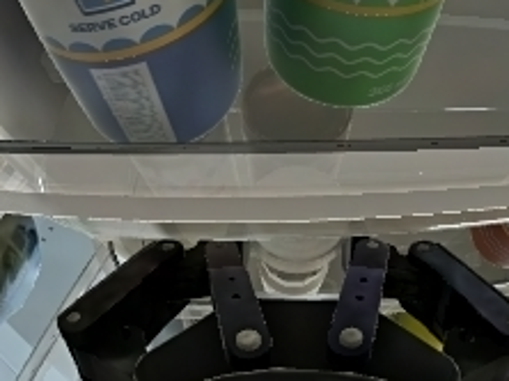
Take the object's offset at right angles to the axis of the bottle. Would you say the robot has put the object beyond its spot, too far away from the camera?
No
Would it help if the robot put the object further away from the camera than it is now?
Yes
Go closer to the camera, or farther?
Farther.
